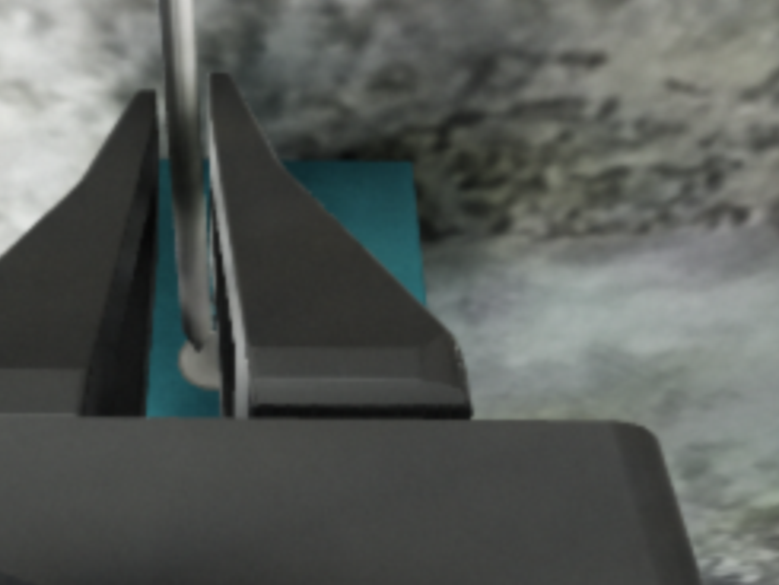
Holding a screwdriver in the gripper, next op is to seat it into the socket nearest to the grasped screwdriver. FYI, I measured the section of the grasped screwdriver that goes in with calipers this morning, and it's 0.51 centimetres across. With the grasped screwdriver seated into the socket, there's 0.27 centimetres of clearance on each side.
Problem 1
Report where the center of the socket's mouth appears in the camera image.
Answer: (213, 359)

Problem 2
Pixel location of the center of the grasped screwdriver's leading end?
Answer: (198, 351)

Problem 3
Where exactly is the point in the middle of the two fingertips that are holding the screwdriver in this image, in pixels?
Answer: (183, 112)

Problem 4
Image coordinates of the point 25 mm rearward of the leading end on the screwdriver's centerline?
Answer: (190, 225)

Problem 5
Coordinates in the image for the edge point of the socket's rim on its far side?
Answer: (211, 333)

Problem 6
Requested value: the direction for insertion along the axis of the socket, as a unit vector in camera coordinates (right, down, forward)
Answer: [0.07, 0.71, 0.70]

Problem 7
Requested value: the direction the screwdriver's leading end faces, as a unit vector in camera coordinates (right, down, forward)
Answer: [0.07, 0.87, 0.50]

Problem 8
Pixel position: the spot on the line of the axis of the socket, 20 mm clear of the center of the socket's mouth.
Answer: (209, 284)

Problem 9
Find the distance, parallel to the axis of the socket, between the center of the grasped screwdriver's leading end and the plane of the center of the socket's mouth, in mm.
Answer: 2 mm

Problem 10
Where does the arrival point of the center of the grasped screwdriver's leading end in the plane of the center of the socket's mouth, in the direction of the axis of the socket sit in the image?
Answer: (199, 358)

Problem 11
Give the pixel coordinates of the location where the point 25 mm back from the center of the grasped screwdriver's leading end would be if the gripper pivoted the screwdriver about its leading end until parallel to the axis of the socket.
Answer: (191, 254)

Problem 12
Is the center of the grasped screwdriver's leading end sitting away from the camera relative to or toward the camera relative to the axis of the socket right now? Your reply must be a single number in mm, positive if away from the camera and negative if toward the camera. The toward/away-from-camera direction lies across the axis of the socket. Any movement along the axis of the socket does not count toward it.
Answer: 0

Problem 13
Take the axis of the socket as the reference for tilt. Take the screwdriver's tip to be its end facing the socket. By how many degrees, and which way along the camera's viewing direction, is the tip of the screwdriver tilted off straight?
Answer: 15.0° toward the camera

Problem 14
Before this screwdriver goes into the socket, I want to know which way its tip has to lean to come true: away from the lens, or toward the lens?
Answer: Away from the lens
